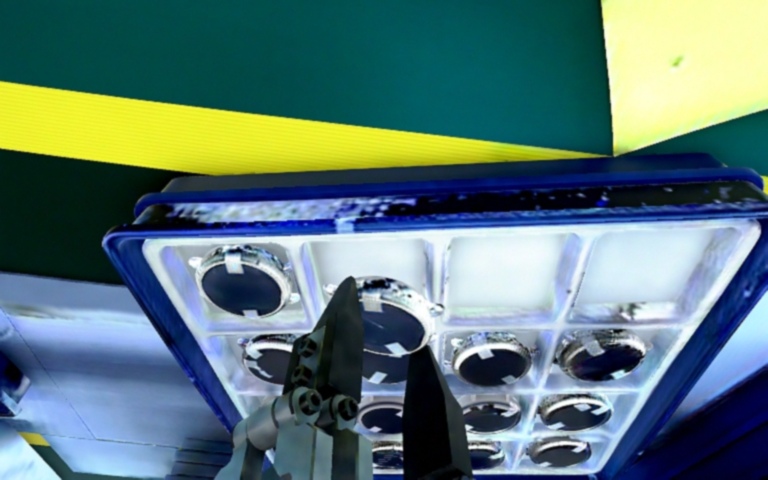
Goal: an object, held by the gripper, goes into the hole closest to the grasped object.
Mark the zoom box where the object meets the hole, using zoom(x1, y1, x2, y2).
zoom(200, 100, 530, 430)
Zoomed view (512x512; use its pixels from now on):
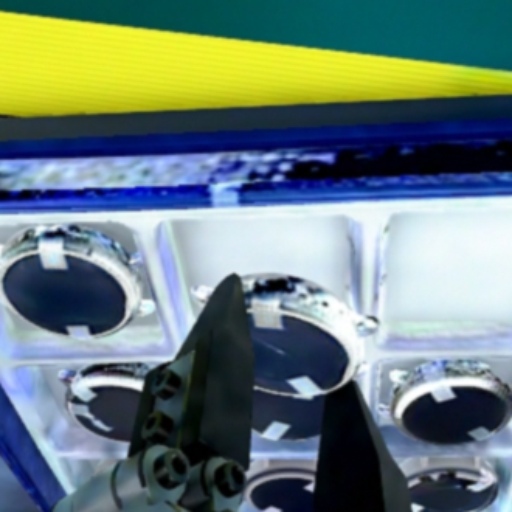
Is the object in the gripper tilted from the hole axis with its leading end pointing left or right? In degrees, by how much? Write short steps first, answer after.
Leading end at (285, 318)
10 mm back along its center line: (278, 348)
If it were straight, that would be at (284, 347)
The difference has a component of 5.3 px left
At about 3.74 px/mm, that's 5.3 / 3.74 = 1.4 mm
Its back end leans asin(1.4 / 10) = 8° that way, so its leading end points right
Answer: 8° right
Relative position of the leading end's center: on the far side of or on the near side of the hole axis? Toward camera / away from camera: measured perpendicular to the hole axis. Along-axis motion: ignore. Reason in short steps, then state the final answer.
Leading end at (285, 318), hole at (263, 289)
Gap along the axis ≈ 17.4 mm
Pushed straight in, it lands at (288, 273)
Its miss has a component of 17.4 px to the near side
Scale that way ≈ 2.27 px/mm
Offset = 17.4 / 2.27 = 7.7 mm
Answer: Near side
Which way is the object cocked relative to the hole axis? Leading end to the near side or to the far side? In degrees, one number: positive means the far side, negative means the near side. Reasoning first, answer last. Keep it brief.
Leading end at (285, 318)
10 mm back along its center line: (278, 348)
If it were straight, that would be at (284, 347)
The difference has a component of 1.8 px to the far side
At about 2.32 px/mm, that's 1.8 / 2.32 = 0.8 mm
Its back end leans asin(0.8 / 10) = 5° that way, so its leading end points to the near side
Answer: -5
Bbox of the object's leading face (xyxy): [213, 268, 360, 361]
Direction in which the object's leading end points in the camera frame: [0.19, -0.69, 0.69]
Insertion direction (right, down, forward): [0.04, -0.66, 0.75]
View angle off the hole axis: 48°
